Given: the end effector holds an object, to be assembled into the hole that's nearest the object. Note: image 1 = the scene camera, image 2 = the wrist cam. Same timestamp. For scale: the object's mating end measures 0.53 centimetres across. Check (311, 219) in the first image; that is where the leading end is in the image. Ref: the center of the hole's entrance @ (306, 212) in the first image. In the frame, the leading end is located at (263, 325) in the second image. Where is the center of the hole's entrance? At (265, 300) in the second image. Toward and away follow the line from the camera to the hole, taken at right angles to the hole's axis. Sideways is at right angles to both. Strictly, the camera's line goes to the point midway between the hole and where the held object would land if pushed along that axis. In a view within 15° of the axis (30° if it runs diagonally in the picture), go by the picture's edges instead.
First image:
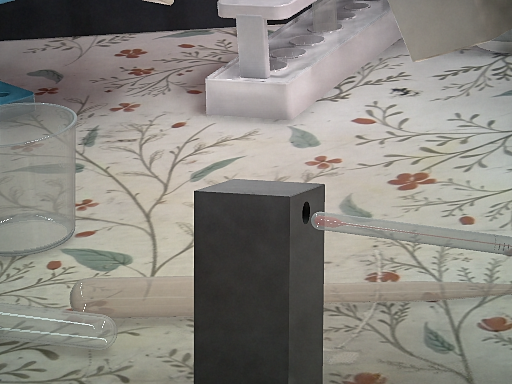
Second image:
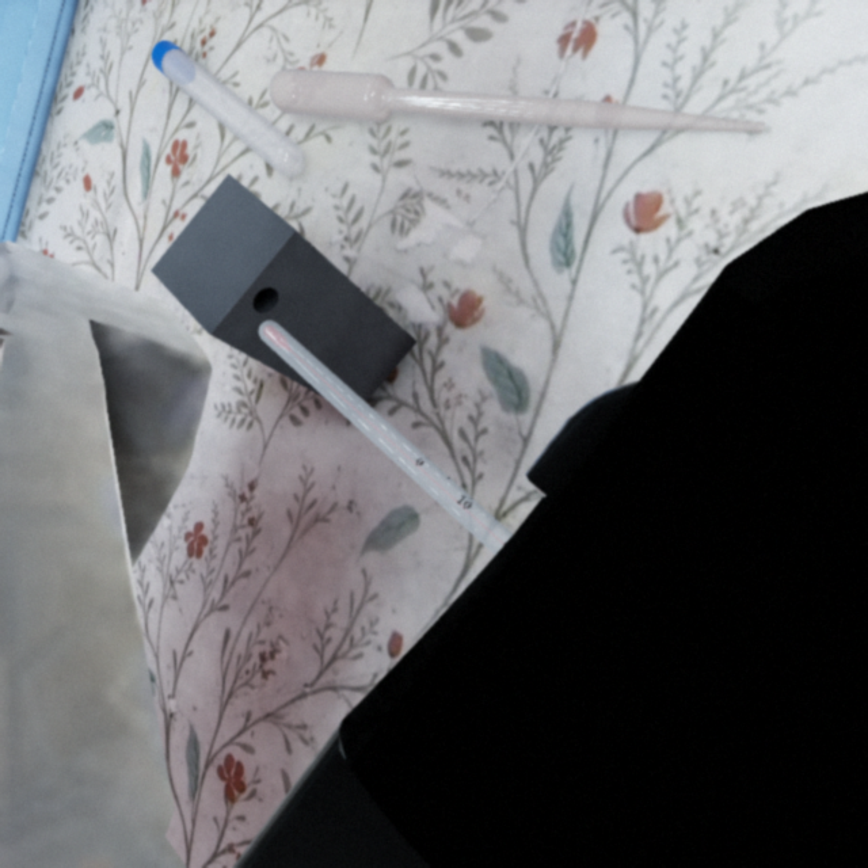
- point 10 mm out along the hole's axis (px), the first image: (338, 214)
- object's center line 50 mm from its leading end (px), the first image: (479, 242)
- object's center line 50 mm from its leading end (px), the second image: (407, 456)
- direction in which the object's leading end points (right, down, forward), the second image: [-0.70, -0.60, 0.39]
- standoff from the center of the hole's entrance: 3 mm
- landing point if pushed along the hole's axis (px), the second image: (255, 318)
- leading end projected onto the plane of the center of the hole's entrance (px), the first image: (300, 218)

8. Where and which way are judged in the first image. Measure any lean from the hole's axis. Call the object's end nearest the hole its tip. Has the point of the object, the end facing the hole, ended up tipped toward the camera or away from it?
Toward the camera

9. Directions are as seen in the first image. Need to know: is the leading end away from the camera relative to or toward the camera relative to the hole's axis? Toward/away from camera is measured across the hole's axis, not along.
toward

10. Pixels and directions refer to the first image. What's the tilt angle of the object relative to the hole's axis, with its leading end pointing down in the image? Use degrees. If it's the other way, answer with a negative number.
-4
